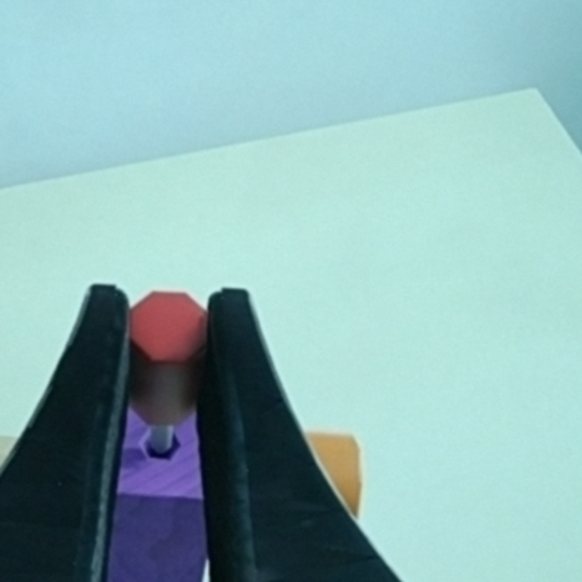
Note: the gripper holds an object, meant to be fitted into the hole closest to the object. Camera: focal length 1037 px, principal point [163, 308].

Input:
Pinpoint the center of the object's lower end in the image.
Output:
[160, 448]
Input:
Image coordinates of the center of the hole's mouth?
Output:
[159, 443]
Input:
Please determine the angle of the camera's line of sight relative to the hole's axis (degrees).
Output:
27
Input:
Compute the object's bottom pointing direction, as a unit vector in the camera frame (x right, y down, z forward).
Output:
[-0.03, 0.51, 0.86]
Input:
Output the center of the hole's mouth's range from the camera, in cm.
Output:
20.3 cm
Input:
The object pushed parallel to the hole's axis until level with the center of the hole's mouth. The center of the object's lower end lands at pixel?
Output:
[160, 452]
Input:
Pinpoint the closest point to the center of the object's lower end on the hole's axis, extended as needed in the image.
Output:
[159, 439]
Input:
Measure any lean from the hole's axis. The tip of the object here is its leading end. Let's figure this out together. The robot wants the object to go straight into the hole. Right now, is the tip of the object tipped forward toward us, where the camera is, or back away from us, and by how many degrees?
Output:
Back away from us, 4 degrees.
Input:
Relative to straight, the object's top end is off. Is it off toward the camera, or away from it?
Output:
toward
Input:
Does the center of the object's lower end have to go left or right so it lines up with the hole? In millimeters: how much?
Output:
0.3 mm left
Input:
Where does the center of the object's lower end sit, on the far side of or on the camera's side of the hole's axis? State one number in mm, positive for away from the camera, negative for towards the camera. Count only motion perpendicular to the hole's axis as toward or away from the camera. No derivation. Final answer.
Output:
-1.8
